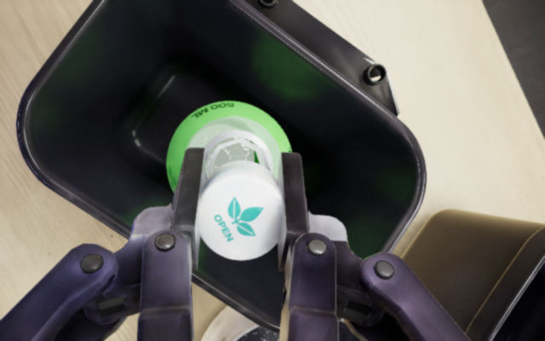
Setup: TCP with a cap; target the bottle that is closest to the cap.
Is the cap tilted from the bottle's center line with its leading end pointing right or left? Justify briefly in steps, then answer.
Leading end at (241, 199)
20 mm back along its center line: (241, 218)
If it were straight, that would be at (246, 207)
The difference has a component of 4.9 px left
At about 3.11 px/mm, that's 4.9 / 3.11 = 1.6 mm
Its tail end leans asin(1.6 / 20) = 5° that way, so its leading end points right
=> right
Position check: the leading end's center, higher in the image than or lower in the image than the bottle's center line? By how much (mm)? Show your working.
Leading end at (241, 199), bottle at (239, 169)
Gap along the axis ≈ 8.4 mm
Pushed straight on, it lands at (240, 197)
Its miss has a component of 27.5 px down in the image
Scale that way ≈ 2.59 px/mm
Offset = 27.5 / 2.59 = 10.6 mm
=> 10.6 mm lower
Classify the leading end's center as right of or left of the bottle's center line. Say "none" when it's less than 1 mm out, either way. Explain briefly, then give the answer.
Leading end at (241, 199), bottle at (239, 169)
Gap along the axis ≈ 8.4 mm
Pushed straight on, it lands at (240, 197)
Its miss has a component of 0.6 px right
Scale that way ≈ 2.6 px/mm
Offset = 0.6 / 2.6 = 0.2 mm
=> none
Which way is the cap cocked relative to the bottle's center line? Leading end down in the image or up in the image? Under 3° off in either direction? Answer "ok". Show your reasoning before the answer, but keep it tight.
Leading end at (241, 199)
20 mm back along its center line: (241, 218)
If it were straight, that would be at (246, 207)
The difference has a component of 11.1 px down in the image
At about 3.1 px/mm, that's 11.1 / 3.1 = 3.6 mm
Its tail end leans asin(3.6 / 20) = 10° that way, so its leading end points up in the image
=> up
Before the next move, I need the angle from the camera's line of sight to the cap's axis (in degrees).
17
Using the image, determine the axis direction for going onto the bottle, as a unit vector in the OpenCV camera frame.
[-0.15, -0.05, 0.99]
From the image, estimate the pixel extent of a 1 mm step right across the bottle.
2.6
